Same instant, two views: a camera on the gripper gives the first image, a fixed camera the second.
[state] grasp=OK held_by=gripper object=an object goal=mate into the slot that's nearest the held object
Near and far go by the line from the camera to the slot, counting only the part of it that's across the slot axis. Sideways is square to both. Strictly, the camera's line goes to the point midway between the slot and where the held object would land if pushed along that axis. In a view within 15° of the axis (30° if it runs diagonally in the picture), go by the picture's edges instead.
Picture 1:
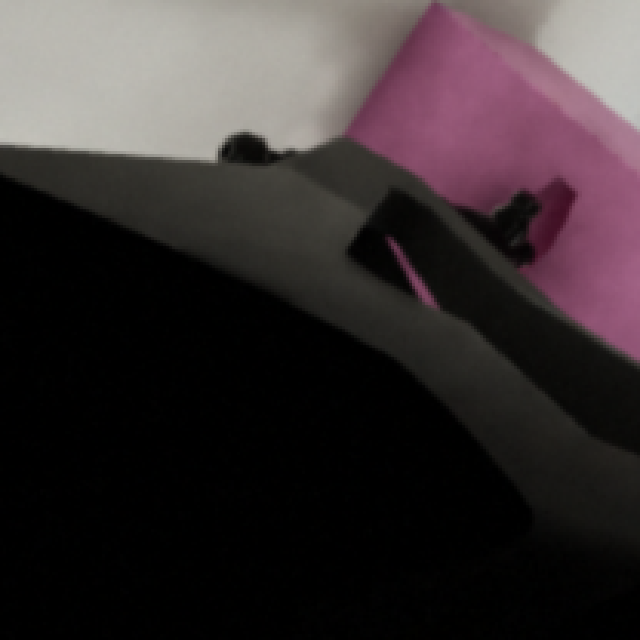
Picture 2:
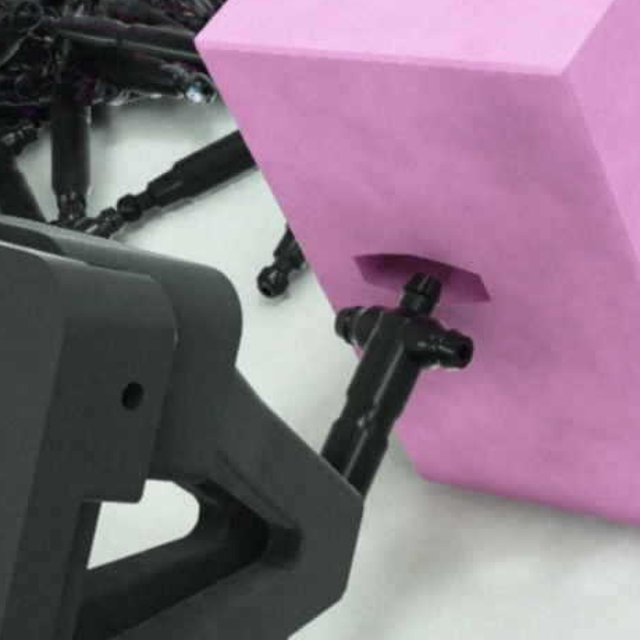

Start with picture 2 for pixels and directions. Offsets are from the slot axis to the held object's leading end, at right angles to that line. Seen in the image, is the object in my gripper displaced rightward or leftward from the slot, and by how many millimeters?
Rightward, 1 mm
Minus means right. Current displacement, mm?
-1 mm
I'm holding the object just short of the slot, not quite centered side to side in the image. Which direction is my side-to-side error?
Rightward.
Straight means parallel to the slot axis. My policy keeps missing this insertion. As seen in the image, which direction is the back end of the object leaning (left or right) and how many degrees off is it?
Right, 12 degrees
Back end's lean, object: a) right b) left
a
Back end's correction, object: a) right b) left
b
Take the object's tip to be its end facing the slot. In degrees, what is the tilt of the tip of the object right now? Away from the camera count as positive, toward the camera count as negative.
-18°
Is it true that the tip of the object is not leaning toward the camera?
No
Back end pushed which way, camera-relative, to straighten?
Toward the camera.
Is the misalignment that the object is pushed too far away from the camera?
No
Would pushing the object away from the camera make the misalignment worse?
No
